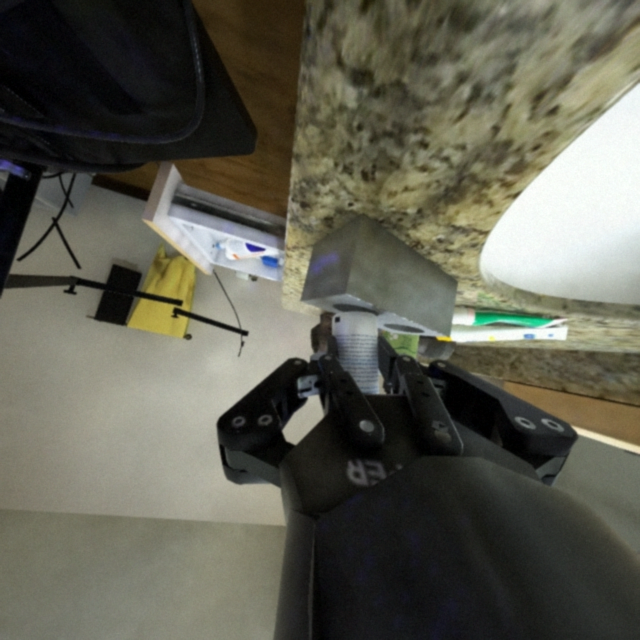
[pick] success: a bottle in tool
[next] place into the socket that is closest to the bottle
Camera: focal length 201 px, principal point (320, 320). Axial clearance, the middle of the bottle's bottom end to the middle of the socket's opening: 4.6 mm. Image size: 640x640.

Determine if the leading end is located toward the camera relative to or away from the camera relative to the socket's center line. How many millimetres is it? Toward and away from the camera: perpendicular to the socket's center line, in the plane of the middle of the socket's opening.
Hard to tell from this view: probably between 12 mm toward and 7 mm away. I'd look again from closer, or from another side.
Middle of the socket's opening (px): (355, 310)

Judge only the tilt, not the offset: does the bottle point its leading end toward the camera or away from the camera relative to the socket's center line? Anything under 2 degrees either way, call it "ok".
ok
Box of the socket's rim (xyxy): [332, 303, 378, 316]
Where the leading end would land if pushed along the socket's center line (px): (355, 310)

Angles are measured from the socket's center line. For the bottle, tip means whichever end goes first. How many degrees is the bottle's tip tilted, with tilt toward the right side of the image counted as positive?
-12°

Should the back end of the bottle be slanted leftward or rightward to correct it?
It should be slanted leftward.
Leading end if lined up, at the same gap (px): (354, 315)
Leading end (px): (354, 315)
